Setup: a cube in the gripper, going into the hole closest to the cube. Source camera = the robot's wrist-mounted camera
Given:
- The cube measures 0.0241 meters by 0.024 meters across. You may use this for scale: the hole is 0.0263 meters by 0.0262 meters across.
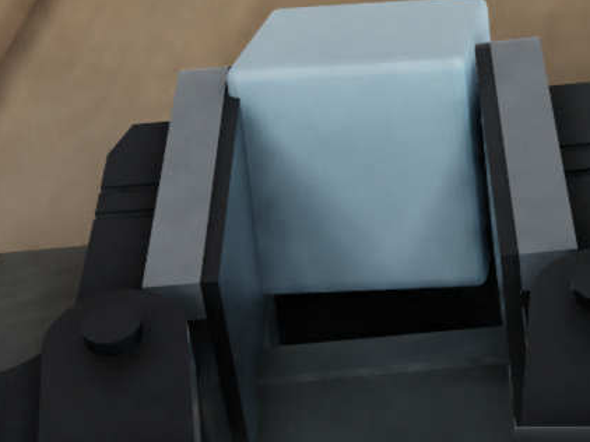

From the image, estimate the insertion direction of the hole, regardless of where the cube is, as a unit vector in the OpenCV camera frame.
[0.10, 0.96, 0.25]

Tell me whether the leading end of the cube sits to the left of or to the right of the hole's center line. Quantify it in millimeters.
Right, 0.3 mm

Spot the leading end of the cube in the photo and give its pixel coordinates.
(385, 248)

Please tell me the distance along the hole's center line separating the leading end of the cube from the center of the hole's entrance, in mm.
2.8 mm

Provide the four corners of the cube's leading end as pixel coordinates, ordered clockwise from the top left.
(295, 212), (506, 202), (487, 289), (251, 299)

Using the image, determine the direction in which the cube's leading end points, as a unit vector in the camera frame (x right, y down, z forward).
[0.10, 0.96, 0.25]

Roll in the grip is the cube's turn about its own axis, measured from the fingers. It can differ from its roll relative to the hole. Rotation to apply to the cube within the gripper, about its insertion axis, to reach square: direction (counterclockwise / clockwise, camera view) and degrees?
counterclockwise, 7°

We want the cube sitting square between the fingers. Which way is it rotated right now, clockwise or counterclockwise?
Right now it's rotated clockwise, by 7°.

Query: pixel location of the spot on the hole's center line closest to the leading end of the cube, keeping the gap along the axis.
(383, 260)

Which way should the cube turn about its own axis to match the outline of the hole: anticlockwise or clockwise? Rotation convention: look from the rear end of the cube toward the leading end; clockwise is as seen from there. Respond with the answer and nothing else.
Anticlockwise

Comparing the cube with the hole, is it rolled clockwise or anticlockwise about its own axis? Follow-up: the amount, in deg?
Clockwise, 8°

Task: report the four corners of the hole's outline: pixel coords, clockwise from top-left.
(269, 250), (503, 228), (519, 324), (252, 348)

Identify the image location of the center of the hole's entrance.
(386, 284)

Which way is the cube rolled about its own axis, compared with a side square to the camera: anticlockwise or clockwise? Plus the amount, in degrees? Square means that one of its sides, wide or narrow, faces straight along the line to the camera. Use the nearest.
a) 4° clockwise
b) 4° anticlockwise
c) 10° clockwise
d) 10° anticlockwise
c

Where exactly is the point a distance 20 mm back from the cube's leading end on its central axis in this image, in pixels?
(365, 68)

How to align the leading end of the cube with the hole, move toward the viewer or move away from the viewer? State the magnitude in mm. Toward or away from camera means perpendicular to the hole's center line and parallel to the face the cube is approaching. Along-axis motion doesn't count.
Toward, 3.3 mm

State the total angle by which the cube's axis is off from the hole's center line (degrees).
0°
